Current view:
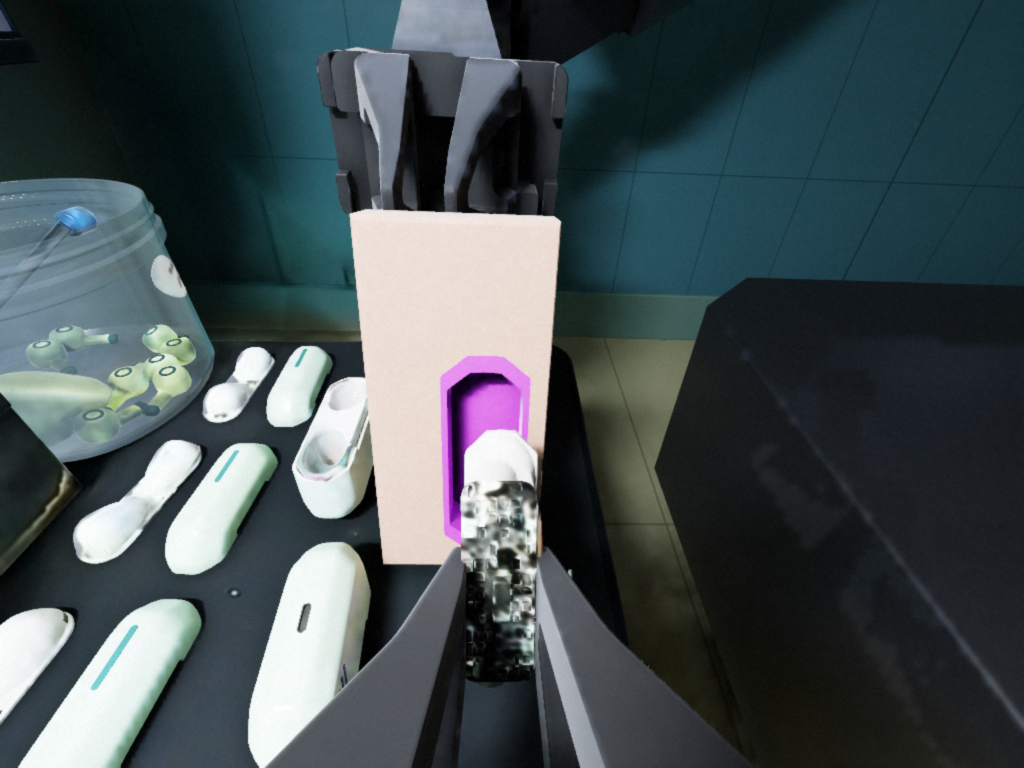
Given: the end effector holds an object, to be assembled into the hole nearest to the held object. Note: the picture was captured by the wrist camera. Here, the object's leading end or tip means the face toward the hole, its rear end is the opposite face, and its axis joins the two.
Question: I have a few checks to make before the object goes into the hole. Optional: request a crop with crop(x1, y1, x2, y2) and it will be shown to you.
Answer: crop(260, 220, 740, 700)
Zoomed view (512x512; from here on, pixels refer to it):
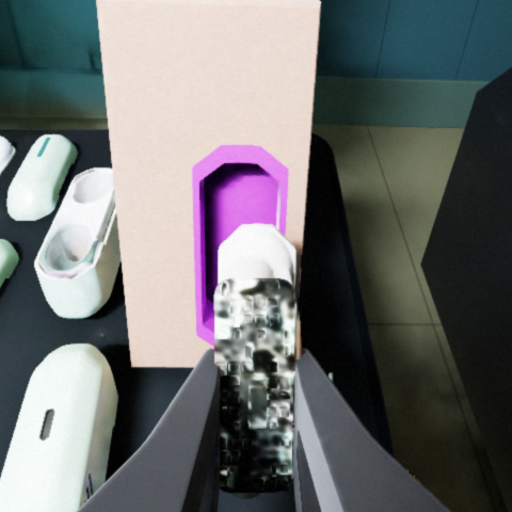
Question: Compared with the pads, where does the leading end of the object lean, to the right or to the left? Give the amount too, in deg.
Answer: 0 deg
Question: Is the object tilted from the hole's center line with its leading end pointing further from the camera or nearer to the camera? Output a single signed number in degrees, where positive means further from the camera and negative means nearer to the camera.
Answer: 16
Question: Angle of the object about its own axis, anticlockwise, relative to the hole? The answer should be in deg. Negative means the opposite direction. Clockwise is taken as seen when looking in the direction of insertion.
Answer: 1
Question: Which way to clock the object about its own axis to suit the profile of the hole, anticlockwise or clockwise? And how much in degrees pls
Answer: clockwise, 1 deg
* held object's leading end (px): (256, 339)
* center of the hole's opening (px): (239, 258)
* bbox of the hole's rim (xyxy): [199, 162, 280, 340]
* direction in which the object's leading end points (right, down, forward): [-0.04, -0.14, 0.99]
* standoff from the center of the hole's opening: 33.2 mm
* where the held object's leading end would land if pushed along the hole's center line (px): (255, 260)
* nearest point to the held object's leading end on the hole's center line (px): (235, 338)
